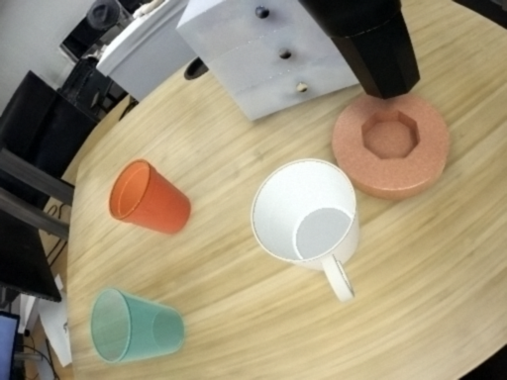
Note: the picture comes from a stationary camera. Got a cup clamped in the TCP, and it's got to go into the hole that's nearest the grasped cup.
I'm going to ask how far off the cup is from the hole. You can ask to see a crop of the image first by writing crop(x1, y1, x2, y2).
crop(247, 0, 507, 260)
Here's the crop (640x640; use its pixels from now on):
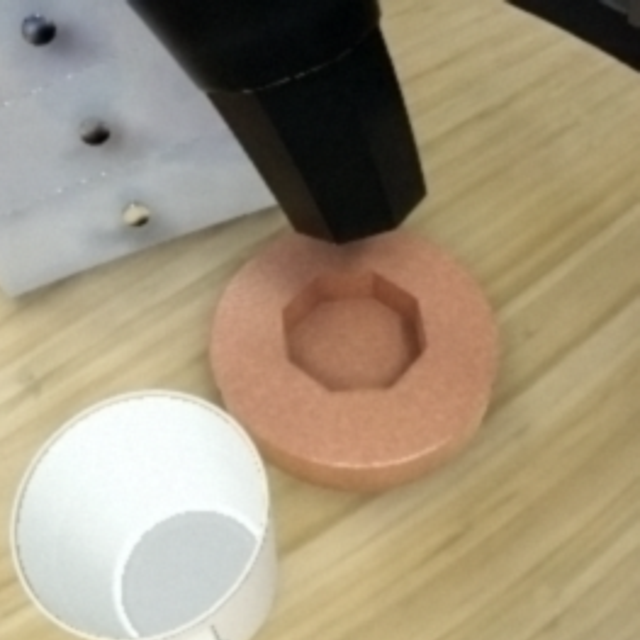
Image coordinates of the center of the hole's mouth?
(353, 327)
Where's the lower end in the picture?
(357, 197)
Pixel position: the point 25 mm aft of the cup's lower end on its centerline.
(332, 139)
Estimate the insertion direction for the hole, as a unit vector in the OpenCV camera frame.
[0.46, 0.42, 0.78]
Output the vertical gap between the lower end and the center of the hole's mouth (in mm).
44.5
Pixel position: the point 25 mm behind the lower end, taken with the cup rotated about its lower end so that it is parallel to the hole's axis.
(350, 142)
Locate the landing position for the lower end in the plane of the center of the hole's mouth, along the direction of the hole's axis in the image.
(364, 279)
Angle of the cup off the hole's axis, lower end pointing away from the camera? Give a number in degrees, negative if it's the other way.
-8.5
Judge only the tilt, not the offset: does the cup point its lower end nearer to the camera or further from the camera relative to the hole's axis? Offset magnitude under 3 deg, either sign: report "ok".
nearer
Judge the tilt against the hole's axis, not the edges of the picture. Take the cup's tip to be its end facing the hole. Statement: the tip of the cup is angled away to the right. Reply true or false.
true
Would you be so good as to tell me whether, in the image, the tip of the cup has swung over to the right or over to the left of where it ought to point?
It has swung 13.5° over to the right.
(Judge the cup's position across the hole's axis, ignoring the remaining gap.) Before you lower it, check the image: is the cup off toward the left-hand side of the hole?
No
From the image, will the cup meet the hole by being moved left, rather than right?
Yes
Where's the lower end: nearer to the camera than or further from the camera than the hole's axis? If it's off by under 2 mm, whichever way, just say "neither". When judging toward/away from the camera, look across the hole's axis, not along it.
further
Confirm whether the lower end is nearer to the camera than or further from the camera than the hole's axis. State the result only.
further
